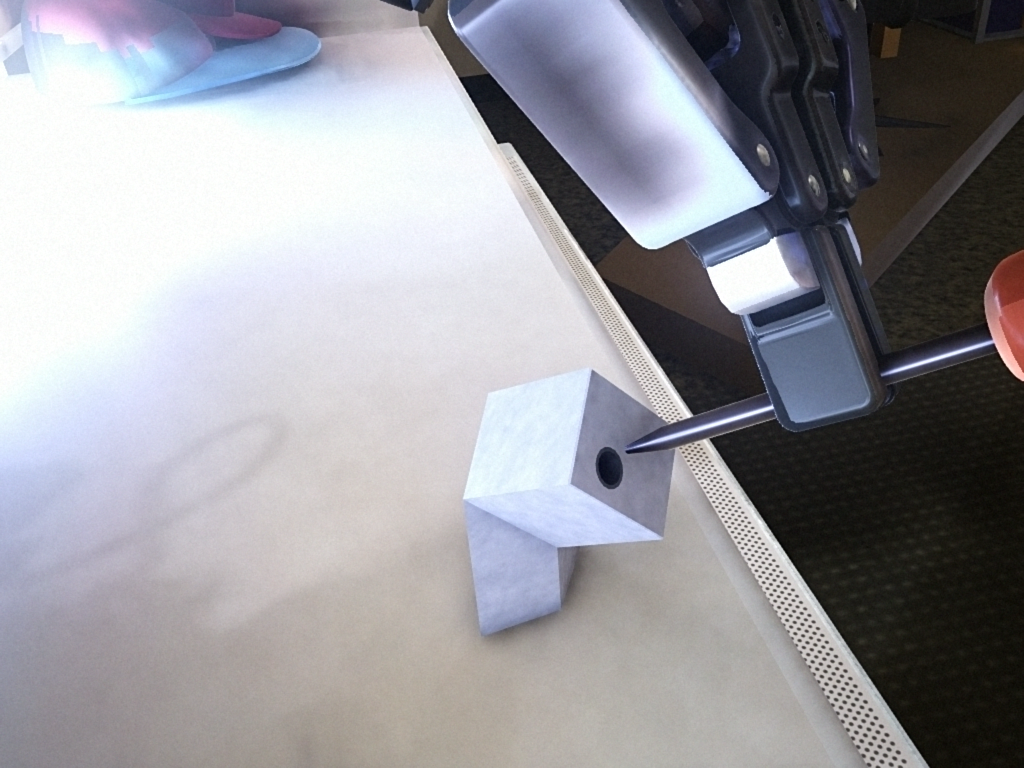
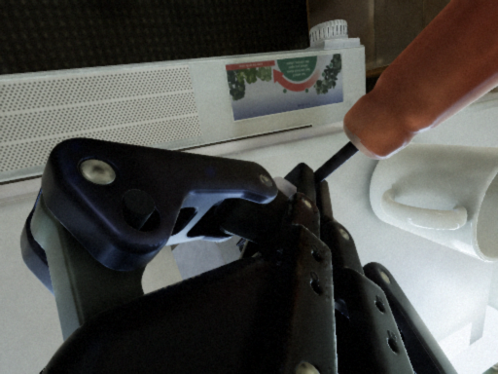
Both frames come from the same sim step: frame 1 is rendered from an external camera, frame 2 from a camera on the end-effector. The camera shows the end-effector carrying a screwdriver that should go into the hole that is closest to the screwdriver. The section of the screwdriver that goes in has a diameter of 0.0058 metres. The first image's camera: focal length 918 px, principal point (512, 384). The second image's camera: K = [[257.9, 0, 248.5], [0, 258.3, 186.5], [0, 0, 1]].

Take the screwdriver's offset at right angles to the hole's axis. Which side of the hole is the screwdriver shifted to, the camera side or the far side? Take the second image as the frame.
The camera side, 4.7 mm.
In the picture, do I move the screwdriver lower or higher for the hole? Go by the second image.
Move it lower in the picture.
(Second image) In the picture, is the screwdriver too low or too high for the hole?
It's too high in the picture.
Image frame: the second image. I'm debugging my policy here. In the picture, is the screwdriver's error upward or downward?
Upward
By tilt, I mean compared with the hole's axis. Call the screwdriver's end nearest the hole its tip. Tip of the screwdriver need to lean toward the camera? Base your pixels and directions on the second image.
Yes
